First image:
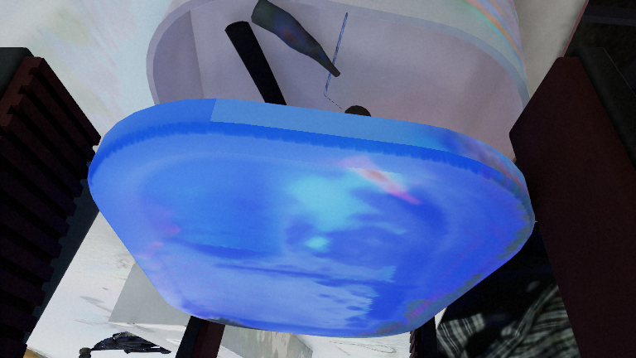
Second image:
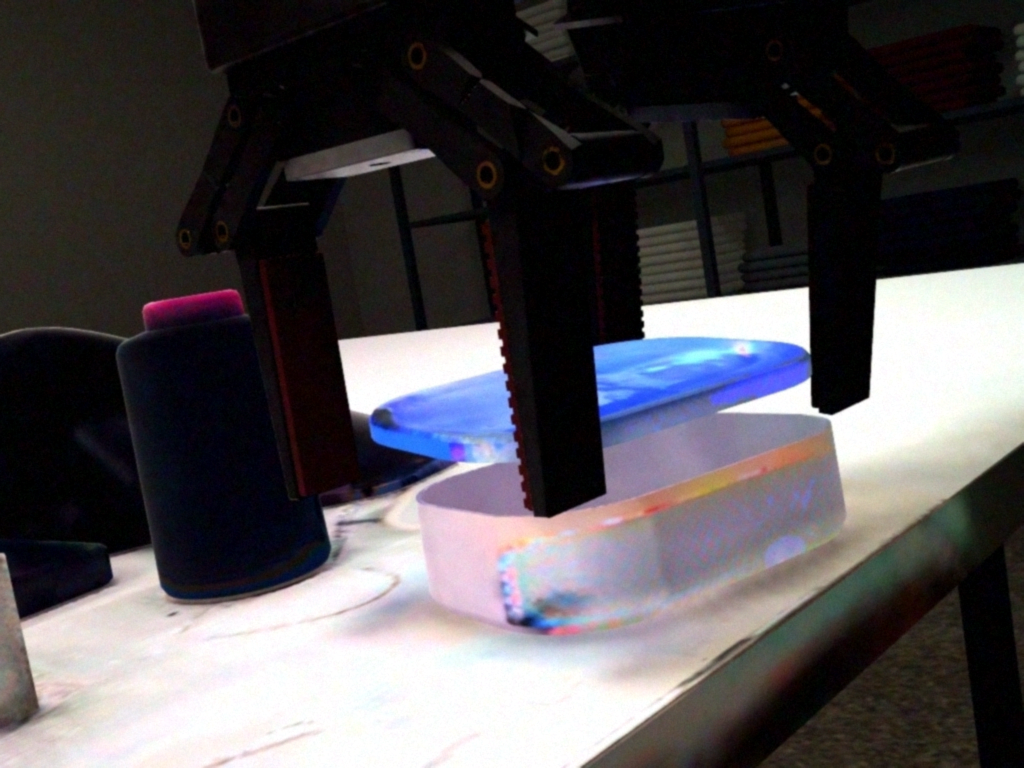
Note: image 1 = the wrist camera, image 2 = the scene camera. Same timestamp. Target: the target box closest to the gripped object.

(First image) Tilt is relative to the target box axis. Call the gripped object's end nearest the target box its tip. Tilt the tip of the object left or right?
Right

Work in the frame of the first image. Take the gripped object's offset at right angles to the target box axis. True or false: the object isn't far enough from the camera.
False

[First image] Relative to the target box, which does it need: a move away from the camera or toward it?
toward

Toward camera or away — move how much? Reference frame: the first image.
8.4 mm toward the camera.
